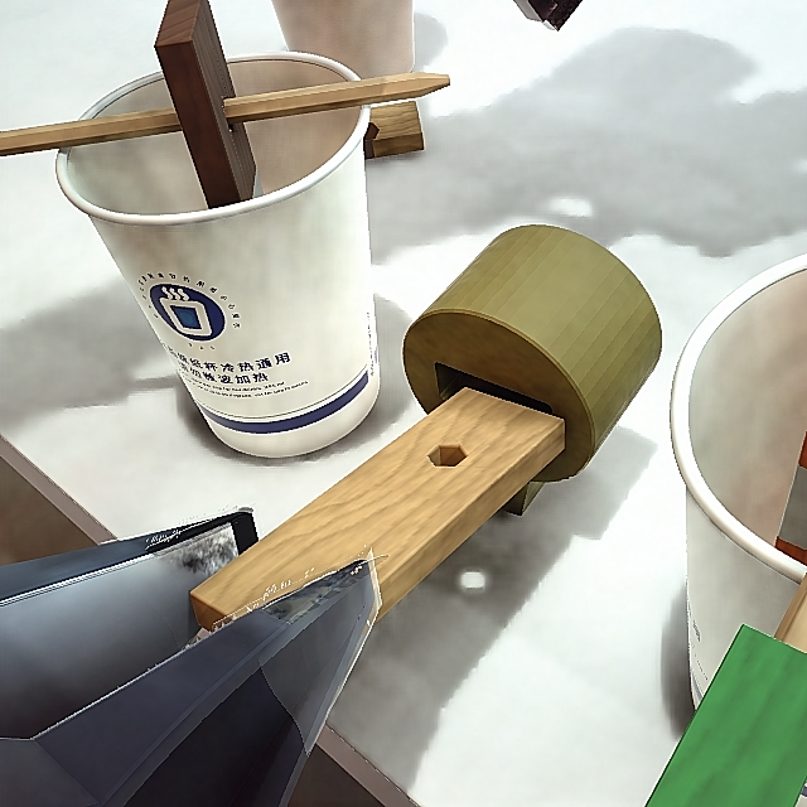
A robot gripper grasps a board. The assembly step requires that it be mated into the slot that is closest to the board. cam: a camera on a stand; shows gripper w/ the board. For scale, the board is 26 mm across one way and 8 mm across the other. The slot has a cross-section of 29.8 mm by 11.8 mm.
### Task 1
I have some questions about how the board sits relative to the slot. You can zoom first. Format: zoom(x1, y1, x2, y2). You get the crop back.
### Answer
zoom(230, 300, 650, 720)
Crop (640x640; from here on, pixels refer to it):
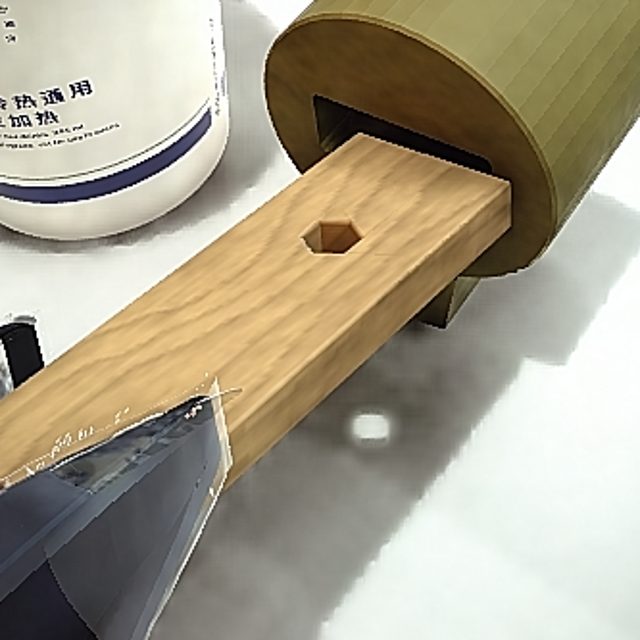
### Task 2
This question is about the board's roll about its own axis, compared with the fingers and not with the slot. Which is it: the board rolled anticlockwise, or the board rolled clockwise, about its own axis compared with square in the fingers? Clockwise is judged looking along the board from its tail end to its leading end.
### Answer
clockwise
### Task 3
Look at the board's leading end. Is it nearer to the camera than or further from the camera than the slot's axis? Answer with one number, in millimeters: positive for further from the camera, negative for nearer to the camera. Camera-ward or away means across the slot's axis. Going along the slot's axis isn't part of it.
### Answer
-2.7
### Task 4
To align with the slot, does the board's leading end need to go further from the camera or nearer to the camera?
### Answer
further
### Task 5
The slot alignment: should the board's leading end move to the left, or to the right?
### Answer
left
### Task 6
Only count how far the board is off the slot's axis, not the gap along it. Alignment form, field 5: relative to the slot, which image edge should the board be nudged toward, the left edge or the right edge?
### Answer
Left edge
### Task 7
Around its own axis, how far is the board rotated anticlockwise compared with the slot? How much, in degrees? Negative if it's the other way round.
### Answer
6
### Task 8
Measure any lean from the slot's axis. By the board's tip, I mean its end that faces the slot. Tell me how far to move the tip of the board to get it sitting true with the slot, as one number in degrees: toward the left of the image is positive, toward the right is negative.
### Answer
9°
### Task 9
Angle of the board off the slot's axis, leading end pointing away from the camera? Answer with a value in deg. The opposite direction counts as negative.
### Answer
10
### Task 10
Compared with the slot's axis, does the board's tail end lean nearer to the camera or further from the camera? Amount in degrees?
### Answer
nearer, 10°
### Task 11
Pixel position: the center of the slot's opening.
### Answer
[401, 154]
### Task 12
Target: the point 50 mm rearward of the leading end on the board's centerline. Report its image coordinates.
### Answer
[203, 367]
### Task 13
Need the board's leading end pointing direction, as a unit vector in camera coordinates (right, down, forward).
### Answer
[0.63, -0.45, 0.63]
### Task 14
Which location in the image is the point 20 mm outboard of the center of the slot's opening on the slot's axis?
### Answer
[325, 246]
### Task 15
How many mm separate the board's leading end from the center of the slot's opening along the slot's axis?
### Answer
1.5 mm
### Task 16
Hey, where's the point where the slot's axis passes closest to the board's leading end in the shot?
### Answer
[395, 161]
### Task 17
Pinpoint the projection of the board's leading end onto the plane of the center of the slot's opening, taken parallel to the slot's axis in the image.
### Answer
[438, 170]
